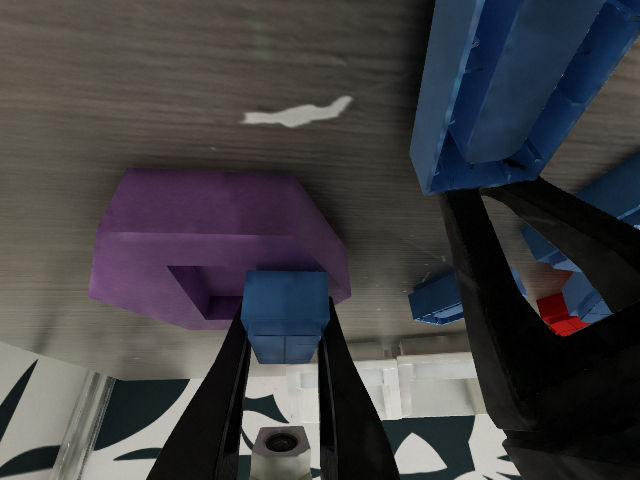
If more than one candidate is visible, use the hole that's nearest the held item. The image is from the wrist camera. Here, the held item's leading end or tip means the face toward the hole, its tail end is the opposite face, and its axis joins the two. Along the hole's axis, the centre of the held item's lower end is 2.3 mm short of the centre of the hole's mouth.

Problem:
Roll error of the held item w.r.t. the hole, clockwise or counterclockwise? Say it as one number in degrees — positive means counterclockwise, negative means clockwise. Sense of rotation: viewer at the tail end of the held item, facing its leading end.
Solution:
0
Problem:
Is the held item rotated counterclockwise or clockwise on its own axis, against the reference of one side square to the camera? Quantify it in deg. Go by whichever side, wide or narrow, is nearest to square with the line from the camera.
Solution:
0°
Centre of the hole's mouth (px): [226, 298]
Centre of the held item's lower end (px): [286, 300]
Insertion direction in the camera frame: [-0.04, -0.83, 0.55]
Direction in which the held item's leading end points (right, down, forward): [-0.03, -0.84, 0.54]
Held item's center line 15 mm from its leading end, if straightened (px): [286, 331]
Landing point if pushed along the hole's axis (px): [286, 295]
